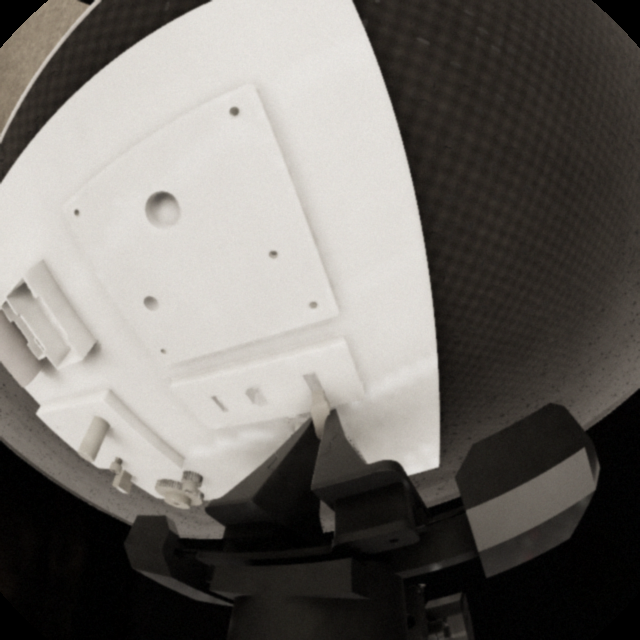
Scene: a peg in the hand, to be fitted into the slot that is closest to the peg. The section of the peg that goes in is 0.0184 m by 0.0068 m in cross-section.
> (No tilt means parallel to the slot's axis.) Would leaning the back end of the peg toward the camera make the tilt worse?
No
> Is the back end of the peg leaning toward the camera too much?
No
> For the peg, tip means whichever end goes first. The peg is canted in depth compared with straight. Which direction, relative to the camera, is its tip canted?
Toward the camera
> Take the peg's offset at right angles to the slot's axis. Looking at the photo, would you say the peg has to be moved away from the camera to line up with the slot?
No
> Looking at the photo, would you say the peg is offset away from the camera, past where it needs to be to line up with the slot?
Yes
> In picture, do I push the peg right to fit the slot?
No
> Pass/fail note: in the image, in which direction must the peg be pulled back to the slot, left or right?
Left
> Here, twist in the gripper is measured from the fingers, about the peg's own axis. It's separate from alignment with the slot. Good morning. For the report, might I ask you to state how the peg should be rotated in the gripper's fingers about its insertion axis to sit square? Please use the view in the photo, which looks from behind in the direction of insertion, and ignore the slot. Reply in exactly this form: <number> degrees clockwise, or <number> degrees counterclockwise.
12 degrees counterclockwise
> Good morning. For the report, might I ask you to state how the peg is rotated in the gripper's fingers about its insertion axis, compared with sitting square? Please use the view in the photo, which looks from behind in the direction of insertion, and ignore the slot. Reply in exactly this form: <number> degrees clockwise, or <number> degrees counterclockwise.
12 degrees clockwise
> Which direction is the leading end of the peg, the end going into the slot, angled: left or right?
left
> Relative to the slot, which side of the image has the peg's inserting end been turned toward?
Left
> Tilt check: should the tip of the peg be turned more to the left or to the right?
right
